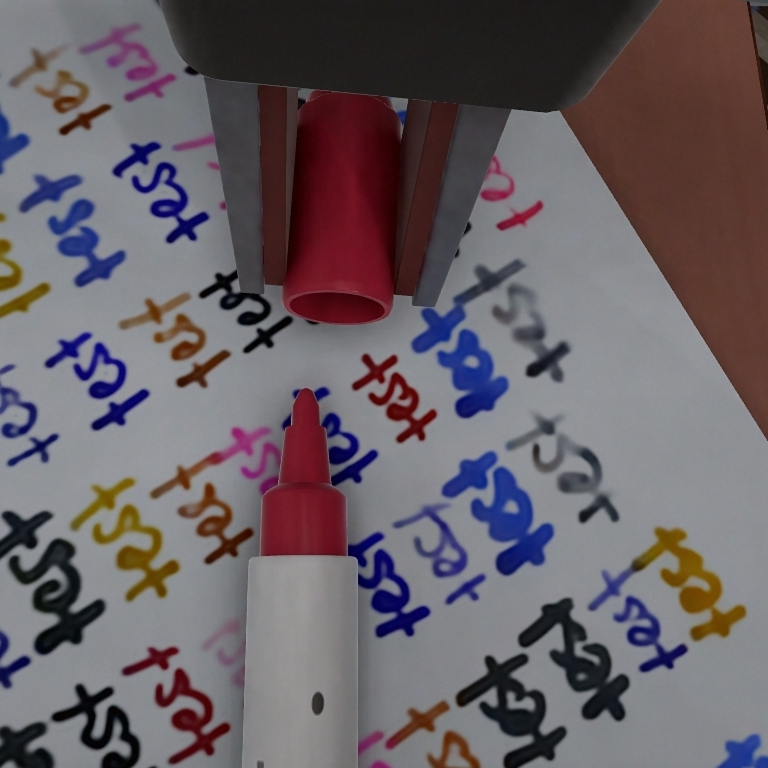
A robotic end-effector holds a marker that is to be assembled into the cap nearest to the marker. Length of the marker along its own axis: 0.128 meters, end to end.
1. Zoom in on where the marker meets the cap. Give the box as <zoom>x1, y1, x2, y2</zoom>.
<zoom>100, 190, 500, 590</zoom>
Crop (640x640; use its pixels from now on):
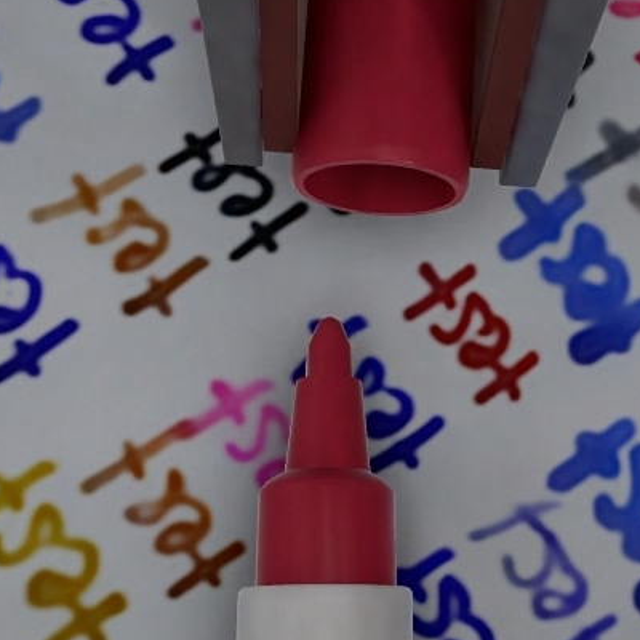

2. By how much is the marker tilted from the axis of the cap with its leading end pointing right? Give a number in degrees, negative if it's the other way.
-3.0

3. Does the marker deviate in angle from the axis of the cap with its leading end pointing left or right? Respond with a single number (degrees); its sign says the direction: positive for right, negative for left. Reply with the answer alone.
-3.0

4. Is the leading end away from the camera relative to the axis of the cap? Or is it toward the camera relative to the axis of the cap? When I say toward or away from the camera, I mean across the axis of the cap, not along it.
Away

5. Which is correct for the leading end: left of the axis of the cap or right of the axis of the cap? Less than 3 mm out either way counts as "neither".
Left

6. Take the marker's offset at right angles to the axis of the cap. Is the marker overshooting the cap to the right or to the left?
left

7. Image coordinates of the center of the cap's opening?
(379, 189)

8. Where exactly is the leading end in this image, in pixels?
(330, 314)

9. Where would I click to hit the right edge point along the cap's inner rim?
(455, 195)

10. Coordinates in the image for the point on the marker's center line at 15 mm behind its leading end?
(327, 464)

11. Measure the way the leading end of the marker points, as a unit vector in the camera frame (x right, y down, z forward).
[-0.01, -0.97, 0.24]

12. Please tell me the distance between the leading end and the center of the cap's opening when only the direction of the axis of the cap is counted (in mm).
9

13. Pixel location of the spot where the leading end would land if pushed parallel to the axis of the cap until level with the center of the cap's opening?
(335, 231)

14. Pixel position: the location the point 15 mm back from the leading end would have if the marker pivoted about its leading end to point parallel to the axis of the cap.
(319, 464)
